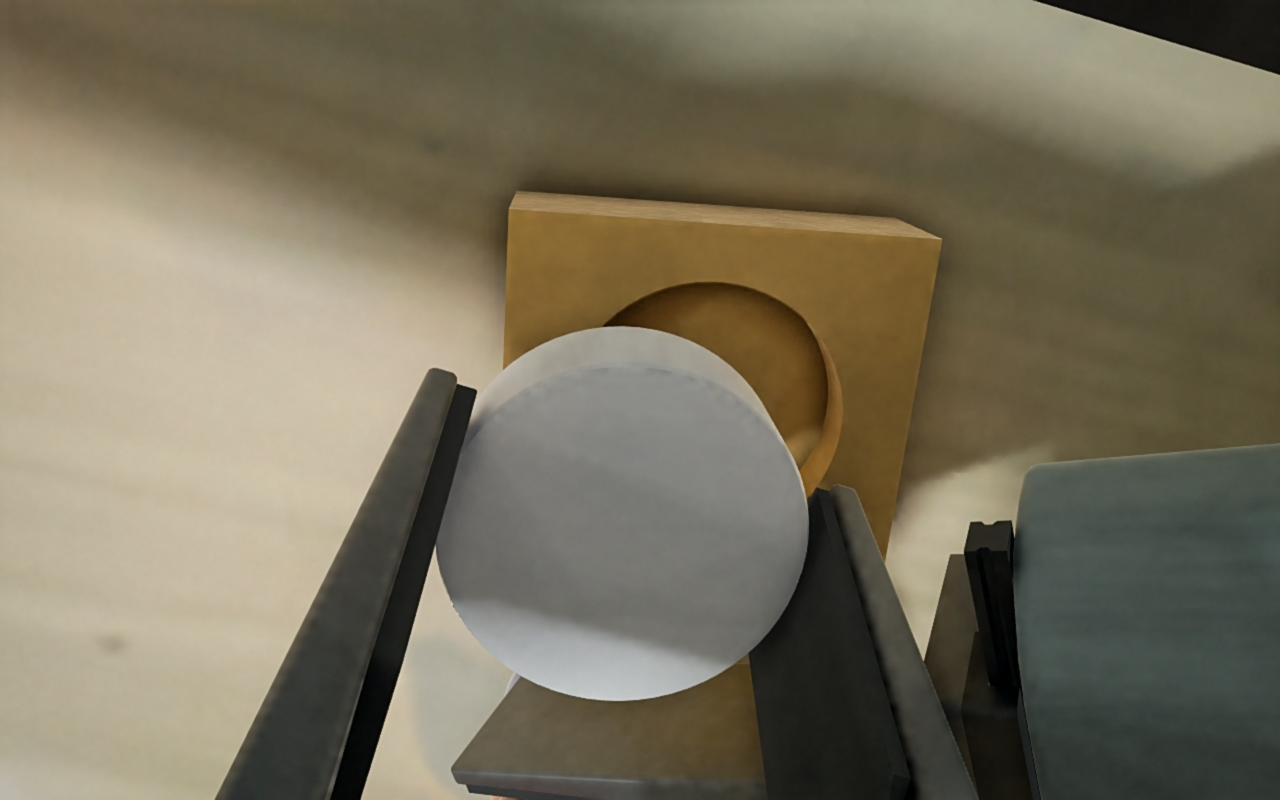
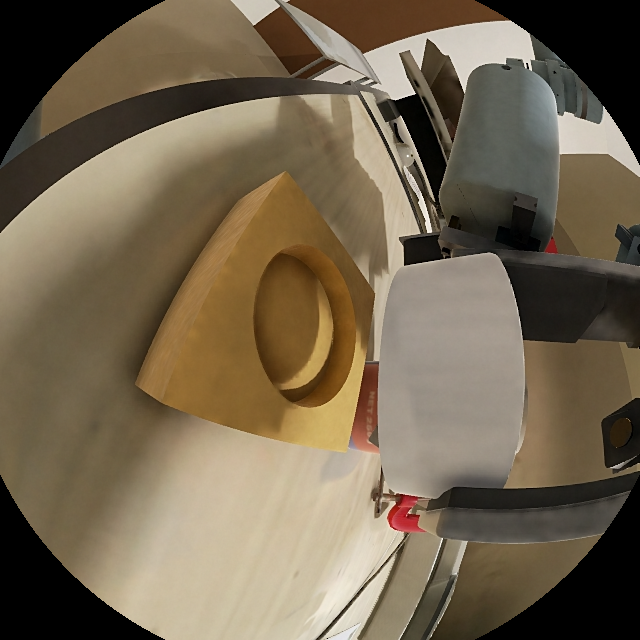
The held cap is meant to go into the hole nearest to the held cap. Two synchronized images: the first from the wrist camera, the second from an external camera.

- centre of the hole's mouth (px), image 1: [703, 420]
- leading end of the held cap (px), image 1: [618, 487]
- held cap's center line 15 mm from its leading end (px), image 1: [623, 529]
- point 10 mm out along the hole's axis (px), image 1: [710, 439]
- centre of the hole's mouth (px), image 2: [318, 324]
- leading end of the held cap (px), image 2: [419, 379]
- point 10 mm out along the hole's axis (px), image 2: [343, 322]
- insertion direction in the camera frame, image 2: [-0.81, 0.09, 0.58]
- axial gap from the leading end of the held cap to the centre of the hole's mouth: 35 mm
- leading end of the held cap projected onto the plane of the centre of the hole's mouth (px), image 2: [303, 376]
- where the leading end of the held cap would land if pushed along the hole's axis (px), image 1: [610, 413]

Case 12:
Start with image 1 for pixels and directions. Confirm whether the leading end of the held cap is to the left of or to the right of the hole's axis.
left

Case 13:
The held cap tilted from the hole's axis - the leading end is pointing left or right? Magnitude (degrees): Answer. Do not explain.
0 degrees

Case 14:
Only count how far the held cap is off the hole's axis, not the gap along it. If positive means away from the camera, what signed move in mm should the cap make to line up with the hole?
+6 mm

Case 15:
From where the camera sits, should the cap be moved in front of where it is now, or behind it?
behind

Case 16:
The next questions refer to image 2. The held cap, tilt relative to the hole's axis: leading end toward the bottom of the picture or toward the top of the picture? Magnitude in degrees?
0 degrees
